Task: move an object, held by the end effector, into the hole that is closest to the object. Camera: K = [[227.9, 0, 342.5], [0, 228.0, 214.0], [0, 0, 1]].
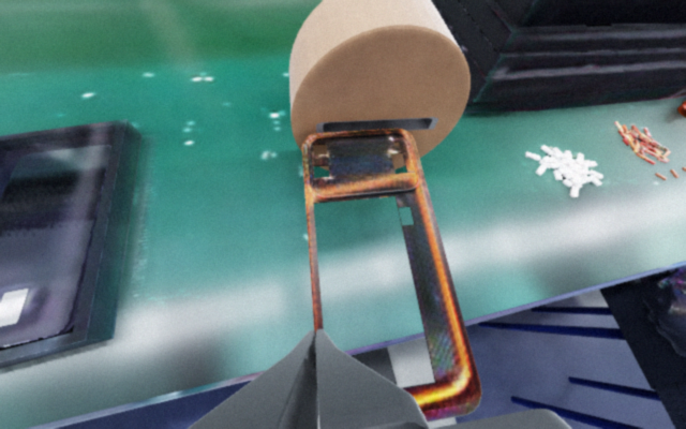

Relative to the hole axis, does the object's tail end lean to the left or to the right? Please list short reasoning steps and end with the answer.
Leading end at (356, 133)
50 mm back along its center line: (367, 196)
If it were straight, that would be at (368, 193)
The difference has a component of 2.6 px to the left
At about 1.58 px/mm, that's 2.6 / 1.58 = 1.6 mm
Its tail end leans asin(1.6 / 50) = 2° that way, so its leading end points to the right
Final answer: Left

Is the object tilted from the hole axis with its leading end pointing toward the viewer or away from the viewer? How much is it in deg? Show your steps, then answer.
If it were straight, the object would be seen about 46° from end-on
It's seen about 51° from end-on
Its tail end leans 51 - 46 = 5° away from the viewer, so its leading end points toward the viewer
Final answer: Toward, 5 degrees

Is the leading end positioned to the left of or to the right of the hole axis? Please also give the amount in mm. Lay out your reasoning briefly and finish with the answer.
Leading end at (356, 133), hole at (378, 126)
Gap along the axis ≈ 4.4 mm
Pushed straight in, it lands at (355, 129)
Its miss has a component of 22.6 px to the left
Scale that way ≈ 1.4 px/mm
Offset = 22.6 / 1.4 = 16.1 mm
Final answer: Left, 16.1 mm

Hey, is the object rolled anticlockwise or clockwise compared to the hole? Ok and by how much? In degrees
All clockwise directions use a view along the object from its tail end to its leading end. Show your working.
Across its leading end, its midline runs from (310, 136) to (401, 130)
Matched to the hole, that would run from (310, 136) to (401, 131)
So it's rolled about 1° anticlockwise
Final answer: Anticlockwise, 1 degree
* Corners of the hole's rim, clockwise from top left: (322, 122), (433, 117), (428, 128), (323, 134)
